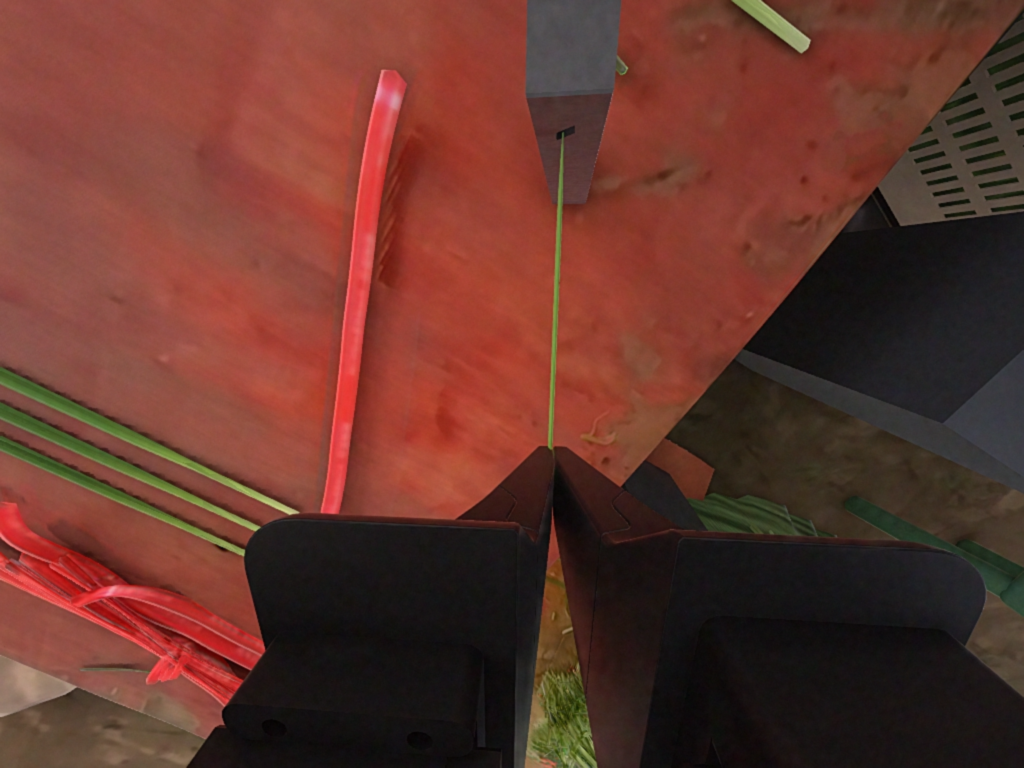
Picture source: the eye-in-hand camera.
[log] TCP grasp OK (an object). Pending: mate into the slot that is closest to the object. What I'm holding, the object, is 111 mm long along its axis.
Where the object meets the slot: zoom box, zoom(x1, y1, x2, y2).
zoom(420, 60, 640, 280)
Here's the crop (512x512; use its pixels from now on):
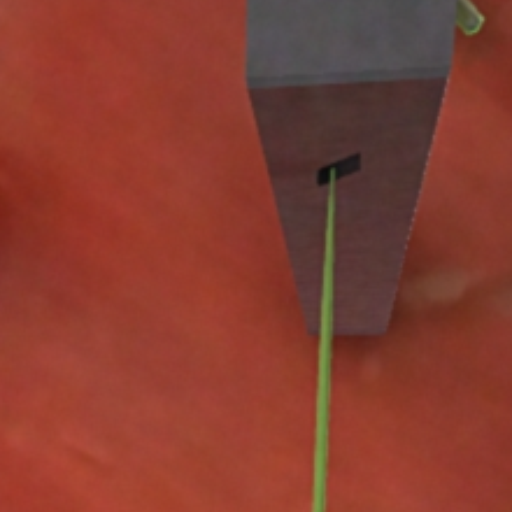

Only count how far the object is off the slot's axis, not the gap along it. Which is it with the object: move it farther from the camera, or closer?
Move it farther from the camera, 2.3 mm.

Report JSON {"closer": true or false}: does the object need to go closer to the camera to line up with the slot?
{"closer": false}

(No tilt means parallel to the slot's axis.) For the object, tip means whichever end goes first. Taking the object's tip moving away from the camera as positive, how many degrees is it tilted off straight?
4°

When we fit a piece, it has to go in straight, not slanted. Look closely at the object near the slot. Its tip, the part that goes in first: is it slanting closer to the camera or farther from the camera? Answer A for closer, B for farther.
B

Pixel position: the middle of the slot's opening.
(337, 170)

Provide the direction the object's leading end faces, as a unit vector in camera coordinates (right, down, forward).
[0.01, -0.97, -0.23]

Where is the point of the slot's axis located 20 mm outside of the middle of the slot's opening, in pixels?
(327, 377)

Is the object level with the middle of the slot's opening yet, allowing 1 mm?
yes

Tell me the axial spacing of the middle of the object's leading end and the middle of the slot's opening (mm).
0.4

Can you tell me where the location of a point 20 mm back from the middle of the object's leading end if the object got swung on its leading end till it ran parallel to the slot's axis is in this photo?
(322, 378)

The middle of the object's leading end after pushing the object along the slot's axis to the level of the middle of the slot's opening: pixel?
(333, 162)

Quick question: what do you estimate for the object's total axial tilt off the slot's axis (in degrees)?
4
